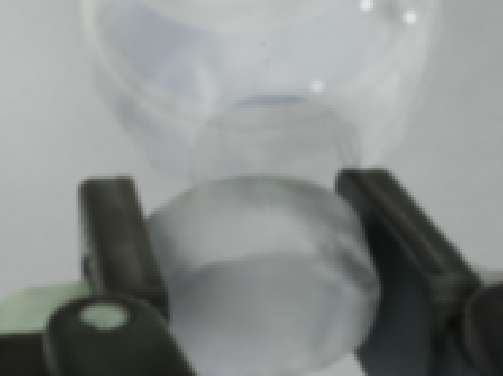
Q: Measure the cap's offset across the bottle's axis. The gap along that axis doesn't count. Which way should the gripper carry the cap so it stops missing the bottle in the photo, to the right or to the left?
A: It should carry it to the right.
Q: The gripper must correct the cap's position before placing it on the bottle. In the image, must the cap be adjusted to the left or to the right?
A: To the right
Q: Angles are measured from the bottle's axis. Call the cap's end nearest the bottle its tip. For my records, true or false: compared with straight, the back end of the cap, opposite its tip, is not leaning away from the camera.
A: False
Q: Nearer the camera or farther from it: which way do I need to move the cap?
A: Farther from it.
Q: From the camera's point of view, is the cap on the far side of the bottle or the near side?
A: The near side
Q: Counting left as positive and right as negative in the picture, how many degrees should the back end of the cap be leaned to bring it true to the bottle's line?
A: 5.9°
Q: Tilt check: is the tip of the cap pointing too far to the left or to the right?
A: left
